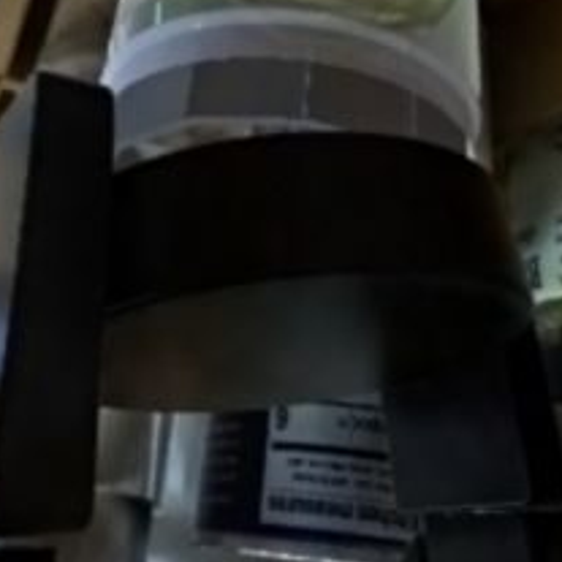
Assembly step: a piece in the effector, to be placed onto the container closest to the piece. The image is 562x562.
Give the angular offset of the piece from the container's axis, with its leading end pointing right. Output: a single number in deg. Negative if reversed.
-12
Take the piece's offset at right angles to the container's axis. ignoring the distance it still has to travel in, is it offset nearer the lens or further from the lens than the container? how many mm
nearer the lens, 3.6 mm
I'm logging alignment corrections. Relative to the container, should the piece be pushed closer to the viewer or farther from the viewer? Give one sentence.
It should be pushed farther from the viewer.
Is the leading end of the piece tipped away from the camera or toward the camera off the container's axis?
Away
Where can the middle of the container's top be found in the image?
(278, 210)
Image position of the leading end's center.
(272, 246)
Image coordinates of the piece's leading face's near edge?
(281, 127)
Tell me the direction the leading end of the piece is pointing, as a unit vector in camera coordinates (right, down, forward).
[-0.11, -0.85, 0.51]
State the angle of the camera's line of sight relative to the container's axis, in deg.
67 degrees
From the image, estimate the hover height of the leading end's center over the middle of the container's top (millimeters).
6.0 mm
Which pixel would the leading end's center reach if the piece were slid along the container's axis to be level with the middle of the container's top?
(277, 197)
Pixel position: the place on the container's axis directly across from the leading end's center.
(273, 258)
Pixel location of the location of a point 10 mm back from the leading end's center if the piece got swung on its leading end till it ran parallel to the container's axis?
(262, 336)
